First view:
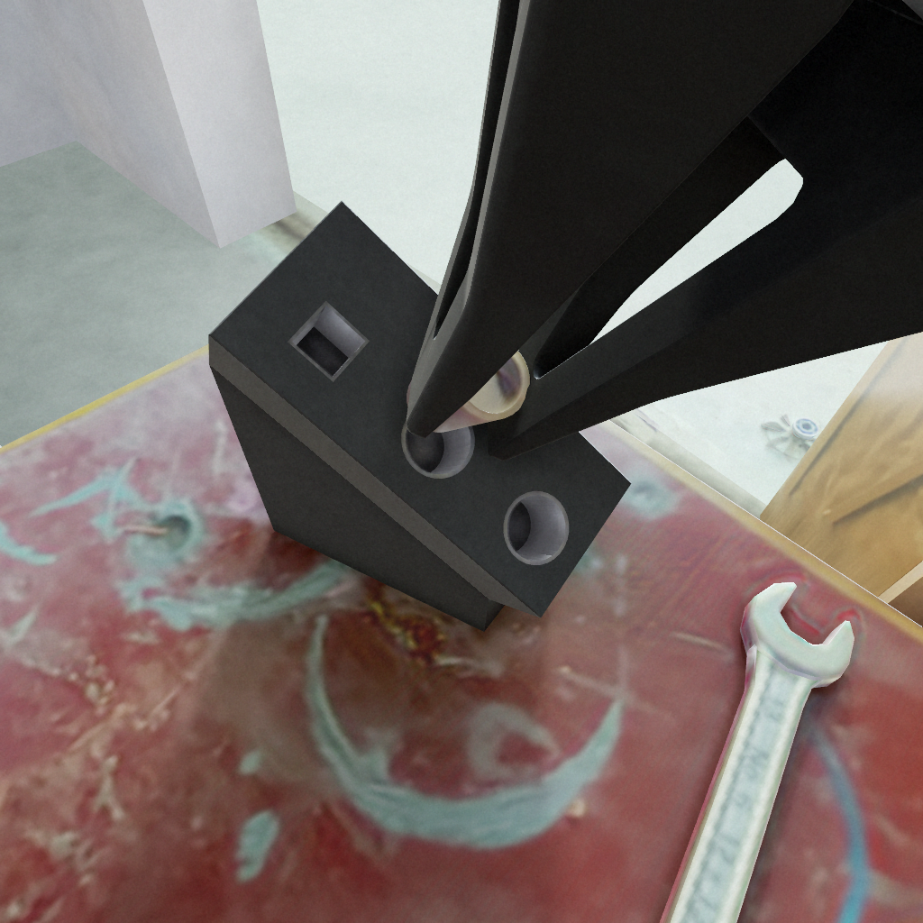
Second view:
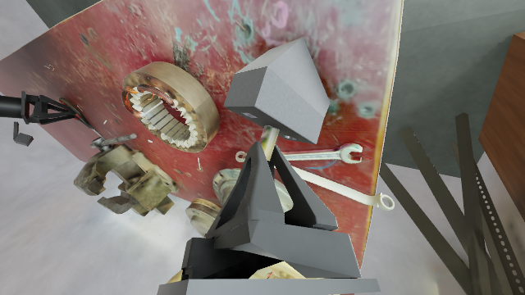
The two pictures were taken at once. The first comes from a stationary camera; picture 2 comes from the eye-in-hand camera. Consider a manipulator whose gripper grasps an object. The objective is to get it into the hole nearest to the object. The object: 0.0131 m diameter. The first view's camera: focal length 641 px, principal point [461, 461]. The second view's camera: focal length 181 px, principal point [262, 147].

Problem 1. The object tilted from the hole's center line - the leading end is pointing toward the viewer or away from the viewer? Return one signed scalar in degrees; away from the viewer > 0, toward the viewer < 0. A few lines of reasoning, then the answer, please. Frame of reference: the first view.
If it were straight, the object would be seen about 21° from end-on
It's seen about 21° from end-on
Its tail end leans 21 - 21 = 0°
Answer: 0

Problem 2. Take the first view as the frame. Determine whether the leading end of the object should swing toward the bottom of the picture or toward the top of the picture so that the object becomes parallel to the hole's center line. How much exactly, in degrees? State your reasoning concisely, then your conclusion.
Leading end at [437, 399]
20 mm back along its center line: [476, 385]
If it were straight, that would be at [476, 382]
The difference has a component of 2.2 px toward the bottom of the picture
At about 5.91 px/mm, that's 2.2 / 5.91 = 0.4 mm
Its tail end leans asin(0.4 / 20) = 1° that way, so its leading end points toward the top of the picture
Answer: 1 deg down

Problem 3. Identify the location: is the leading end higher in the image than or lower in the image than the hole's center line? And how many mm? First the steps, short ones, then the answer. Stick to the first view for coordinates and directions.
Leading end at [437, 399], hole at [438, 439]
Gap along the axis ≈ 2.2 mm
Pushed straight in, it lands at [434, 401]
Its miss has a component of 37.8 px toward the top of the picture
Scale that way ≈ 4.96 px/mm
Offset = 37.8 / 4.96 = 7.6 mm
Answer: 7.6 mm higher
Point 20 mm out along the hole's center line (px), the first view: [476, 429]
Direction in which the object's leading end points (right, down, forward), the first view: [-0.36, 0.03, 0.93]
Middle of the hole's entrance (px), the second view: [272, 127]
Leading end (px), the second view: [271, 128]
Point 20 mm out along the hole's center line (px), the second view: [265, 149]
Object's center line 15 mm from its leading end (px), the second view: [266, 145]
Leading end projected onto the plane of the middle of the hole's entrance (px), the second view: [272, 126]
